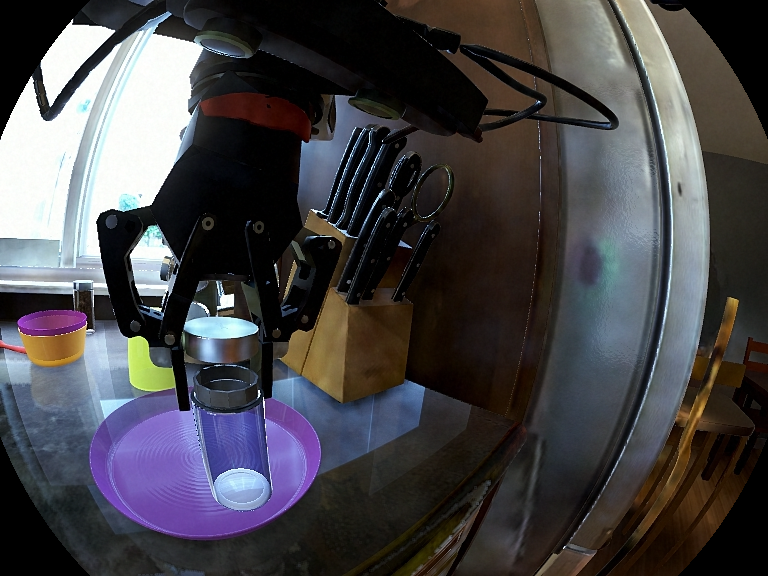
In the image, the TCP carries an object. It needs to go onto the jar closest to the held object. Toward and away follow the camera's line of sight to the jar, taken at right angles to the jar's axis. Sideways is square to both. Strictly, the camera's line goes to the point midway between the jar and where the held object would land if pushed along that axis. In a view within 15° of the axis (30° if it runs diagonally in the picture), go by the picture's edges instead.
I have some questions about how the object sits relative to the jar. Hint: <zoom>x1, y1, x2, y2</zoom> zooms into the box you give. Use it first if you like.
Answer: <zoom>140, 290, 270, 420</zoom>
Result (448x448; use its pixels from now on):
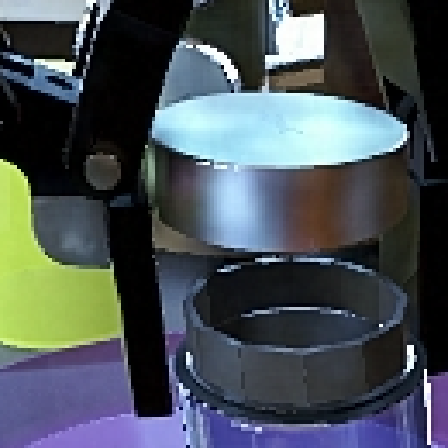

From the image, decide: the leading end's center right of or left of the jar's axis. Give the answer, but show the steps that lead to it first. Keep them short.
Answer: Leading end at (278, 199), jar at (295, 300)
Gap along the axis ≈ 15.0 mm
Pushed straight on, it lands at (283, 285)
Its miss has a component of 11.6 px left
Scale that way ≈ 5.89 px/mm
Offset = 11.6 / 5.89 = 2.0 mm
Answer: left

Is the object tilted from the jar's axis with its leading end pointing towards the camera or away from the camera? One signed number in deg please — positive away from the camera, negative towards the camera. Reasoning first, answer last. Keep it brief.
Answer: Leading end at (278, 199)
10 mm back along its center line: (277, 140)
If it were straight, that would be at (277, 139)
The difference has a component of 0.4 px towards the camera
At about 1.67 px/mm, that's 0.4 / 1.67 = 0.2 mm
Its back end leans asin(0.2 / 10) = 1° that way, so its leading end points away from the camera
Answer: 1

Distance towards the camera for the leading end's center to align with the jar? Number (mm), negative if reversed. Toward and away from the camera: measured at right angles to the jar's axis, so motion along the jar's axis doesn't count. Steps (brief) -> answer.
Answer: Leading end at (278, 199), jar at (295, 300)
Gap along the axis ≈ 15.0 mm
Pushed straight on, it lands at (283, 285)
Its miss has a component of 14.4 px away from the camera
Scale that way ≈ 2.47 px/mm
Offset = 14.4 / 2.47 = 5.8 mm
Answer: 5.8

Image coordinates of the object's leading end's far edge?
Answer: (278, 158)

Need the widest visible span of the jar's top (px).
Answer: 222 px

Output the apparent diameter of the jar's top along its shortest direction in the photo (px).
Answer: 95 px

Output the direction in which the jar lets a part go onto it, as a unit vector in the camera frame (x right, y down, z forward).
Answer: [-0.11, 0.99, 0.08]

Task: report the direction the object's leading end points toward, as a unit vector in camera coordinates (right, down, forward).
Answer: [-0.12, 0.99, 0.10]

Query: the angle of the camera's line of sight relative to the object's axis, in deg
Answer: 70 degrees

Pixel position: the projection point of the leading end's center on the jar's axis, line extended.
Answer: (291, 211)
